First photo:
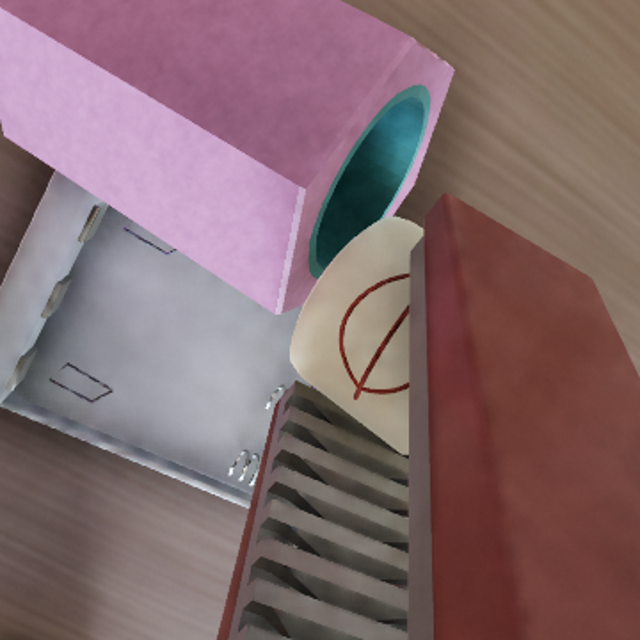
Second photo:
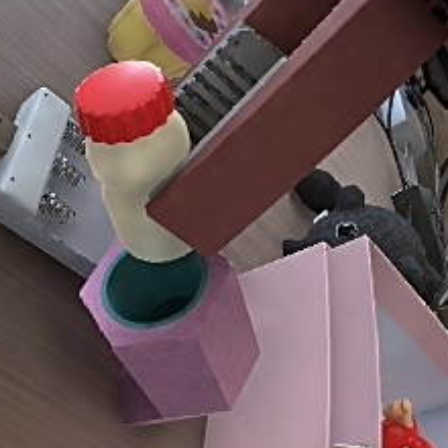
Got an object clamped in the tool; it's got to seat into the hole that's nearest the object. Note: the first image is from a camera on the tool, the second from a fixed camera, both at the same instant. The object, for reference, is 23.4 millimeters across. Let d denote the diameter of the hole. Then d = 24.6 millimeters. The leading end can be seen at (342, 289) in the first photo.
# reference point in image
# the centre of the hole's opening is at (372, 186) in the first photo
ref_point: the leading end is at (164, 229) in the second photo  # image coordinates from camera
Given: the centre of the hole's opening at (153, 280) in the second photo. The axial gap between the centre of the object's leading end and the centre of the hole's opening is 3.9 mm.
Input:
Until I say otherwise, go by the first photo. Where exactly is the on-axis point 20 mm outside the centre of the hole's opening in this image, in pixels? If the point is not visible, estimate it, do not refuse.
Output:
(512, 267)
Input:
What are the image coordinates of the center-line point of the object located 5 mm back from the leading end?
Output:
(374, 311)
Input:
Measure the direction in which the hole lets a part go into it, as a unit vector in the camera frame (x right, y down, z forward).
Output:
[-0.83, -0.51, 0.23]
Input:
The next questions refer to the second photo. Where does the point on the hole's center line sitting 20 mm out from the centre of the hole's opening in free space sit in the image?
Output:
(126, 230)
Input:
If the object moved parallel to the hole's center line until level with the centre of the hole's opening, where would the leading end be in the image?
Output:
(169, 238)
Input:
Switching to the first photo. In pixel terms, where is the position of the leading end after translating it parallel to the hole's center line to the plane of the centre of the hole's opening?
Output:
(317, 273)
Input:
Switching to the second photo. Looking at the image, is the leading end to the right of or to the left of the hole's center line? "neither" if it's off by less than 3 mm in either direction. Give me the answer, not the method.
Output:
Right
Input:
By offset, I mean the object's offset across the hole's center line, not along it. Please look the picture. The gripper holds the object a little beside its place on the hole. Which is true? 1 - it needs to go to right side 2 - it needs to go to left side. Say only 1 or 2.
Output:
2
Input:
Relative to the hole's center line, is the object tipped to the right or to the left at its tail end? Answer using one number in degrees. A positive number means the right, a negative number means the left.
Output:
4.6
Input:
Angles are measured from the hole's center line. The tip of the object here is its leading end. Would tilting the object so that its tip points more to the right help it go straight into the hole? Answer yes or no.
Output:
yes
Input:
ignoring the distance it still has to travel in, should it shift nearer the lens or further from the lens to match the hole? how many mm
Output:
nearer the lens, 10.0 mm
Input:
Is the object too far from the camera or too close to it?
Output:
Too far from the camera, by 10.0 mm.
